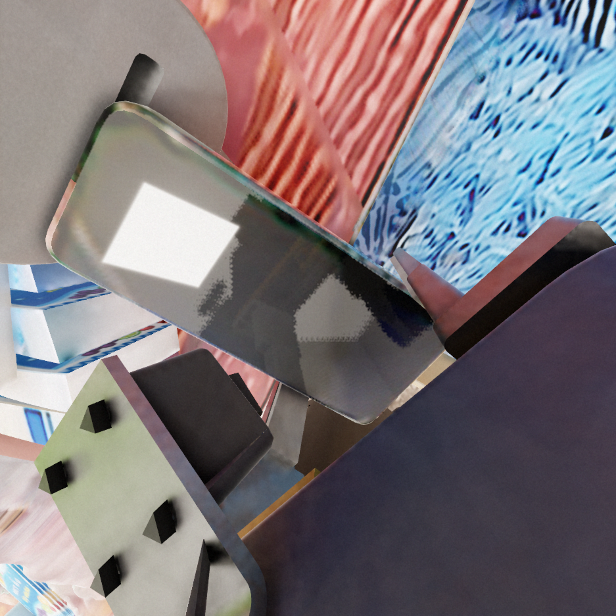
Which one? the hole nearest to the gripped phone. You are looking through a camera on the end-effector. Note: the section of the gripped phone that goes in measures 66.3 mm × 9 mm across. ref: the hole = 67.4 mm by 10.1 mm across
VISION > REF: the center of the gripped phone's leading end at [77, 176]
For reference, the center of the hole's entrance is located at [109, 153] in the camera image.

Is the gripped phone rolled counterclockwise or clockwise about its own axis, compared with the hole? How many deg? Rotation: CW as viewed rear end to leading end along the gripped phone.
Clockwise, 1°
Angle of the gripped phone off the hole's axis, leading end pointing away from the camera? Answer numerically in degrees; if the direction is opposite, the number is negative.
-22
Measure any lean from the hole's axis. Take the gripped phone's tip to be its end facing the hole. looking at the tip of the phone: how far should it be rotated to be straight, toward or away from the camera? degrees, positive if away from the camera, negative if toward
+22°
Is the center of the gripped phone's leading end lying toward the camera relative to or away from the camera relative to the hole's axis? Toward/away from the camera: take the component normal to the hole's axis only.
Toward
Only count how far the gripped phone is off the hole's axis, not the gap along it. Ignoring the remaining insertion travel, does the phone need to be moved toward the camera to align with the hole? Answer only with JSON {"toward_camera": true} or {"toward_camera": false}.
{"toward_camera": false}
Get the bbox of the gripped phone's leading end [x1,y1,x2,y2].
[38, 98, 120, 243]
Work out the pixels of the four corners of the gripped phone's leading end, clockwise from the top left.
[102, 98], [120, 102], [57, 236], [38, 243]
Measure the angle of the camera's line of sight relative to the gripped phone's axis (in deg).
68°
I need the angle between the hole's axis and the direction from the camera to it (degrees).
46°
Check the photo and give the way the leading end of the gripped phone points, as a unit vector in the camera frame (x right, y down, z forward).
[-0.76, -0.53, -0.38]
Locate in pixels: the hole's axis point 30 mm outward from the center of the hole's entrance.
[172, 211]
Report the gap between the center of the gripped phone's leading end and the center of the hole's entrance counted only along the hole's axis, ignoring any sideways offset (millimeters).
2 mm
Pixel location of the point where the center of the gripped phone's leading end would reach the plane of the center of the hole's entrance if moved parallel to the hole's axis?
[73, 172]
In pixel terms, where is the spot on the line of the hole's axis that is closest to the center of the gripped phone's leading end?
[112, 156]
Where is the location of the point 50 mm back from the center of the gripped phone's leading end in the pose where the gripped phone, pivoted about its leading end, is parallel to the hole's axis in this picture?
[189, 278]
